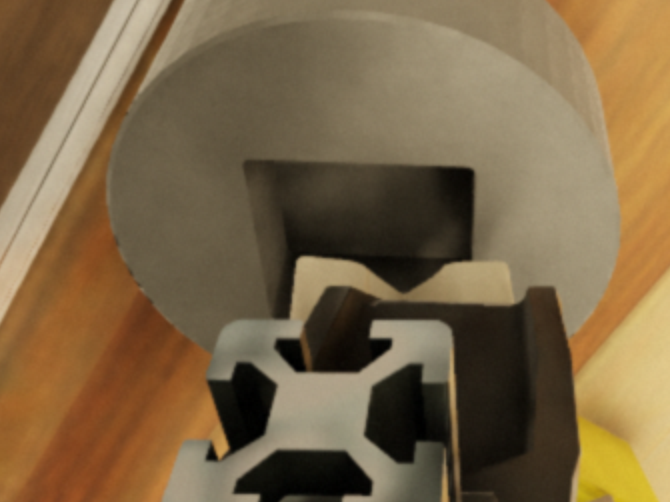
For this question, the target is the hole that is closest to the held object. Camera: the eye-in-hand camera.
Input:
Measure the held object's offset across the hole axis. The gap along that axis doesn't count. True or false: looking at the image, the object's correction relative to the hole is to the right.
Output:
False
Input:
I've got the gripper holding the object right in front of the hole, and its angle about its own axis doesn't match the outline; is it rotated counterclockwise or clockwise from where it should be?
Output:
It's rotated 3° clockwise from where it should be.
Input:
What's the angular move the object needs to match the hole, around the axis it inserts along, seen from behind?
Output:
3 degrees counterclockwise
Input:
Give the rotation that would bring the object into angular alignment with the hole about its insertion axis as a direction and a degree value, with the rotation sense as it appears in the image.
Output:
anticlockwise 3 deg
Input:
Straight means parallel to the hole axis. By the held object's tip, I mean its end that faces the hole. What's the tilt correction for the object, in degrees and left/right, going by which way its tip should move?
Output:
5° right
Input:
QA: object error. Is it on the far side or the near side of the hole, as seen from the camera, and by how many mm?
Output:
Far side, 3 mm
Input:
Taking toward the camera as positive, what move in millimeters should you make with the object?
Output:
3 mm
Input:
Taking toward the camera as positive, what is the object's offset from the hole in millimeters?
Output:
-3 mm
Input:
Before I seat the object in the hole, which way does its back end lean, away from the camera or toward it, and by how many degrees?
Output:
Toward the camera, by 4 degrees.
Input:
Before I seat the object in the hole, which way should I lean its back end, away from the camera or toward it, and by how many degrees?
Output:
Away from the camera, by 4 degrees.
